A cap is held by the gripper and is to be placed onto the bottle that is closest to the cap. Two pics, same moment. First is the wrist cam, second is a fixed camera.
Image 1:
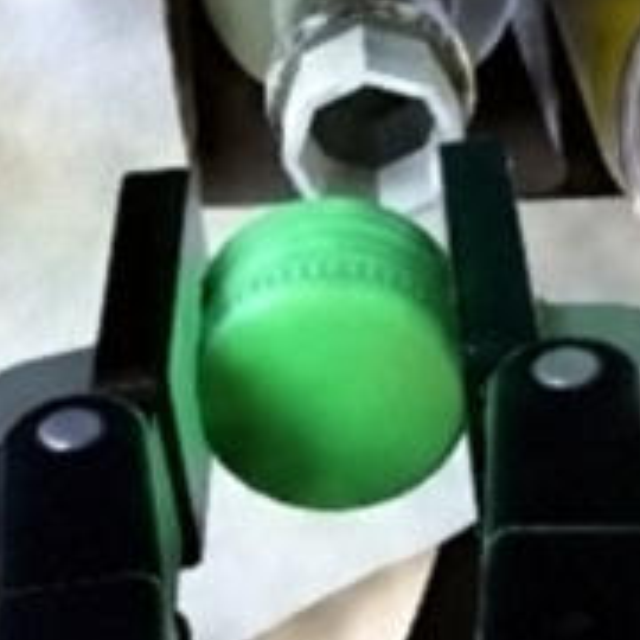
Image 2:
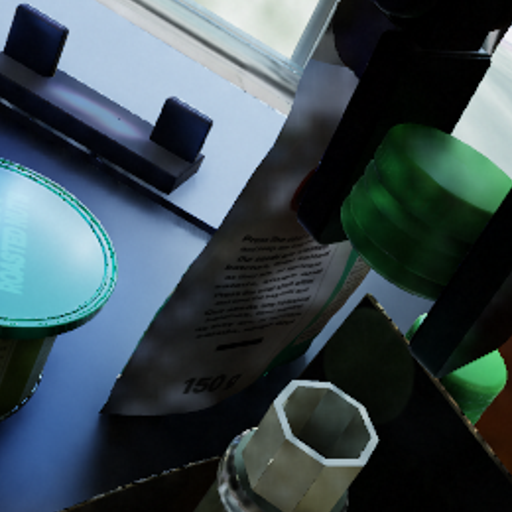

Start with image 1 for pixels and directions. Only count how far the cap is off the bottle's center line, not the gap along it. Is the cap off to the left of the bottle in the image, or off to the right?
It's off to the left.
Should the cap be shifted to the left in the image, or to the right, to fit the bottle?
It should be shifted to the right.
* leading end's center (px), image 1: (330, 308)
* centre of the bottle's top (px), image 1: (374, 152)
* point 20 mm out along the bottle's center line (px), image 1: (380, 234)
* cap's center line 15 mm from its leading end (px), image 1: (333, 393)
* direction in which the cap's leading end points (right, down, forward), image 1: [-0.01, -0.50, 0.87]
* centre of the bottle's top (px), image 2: (328, 421)
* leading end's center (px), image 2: (407, 253)
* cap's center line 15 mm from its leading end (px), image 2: (456, 179)
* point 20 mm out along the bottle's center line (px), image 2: (382, 342)
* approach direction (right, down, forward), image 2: [-0.51, 0.74, 0.44]
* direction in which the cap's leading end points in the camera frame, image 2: [-0.50, 0.74, 0.45]
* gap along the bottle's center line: 35 mm
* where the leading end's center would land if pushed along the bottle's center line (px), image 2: (311, 399)
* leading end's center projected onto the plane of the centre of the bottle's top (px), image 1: (327, 154)
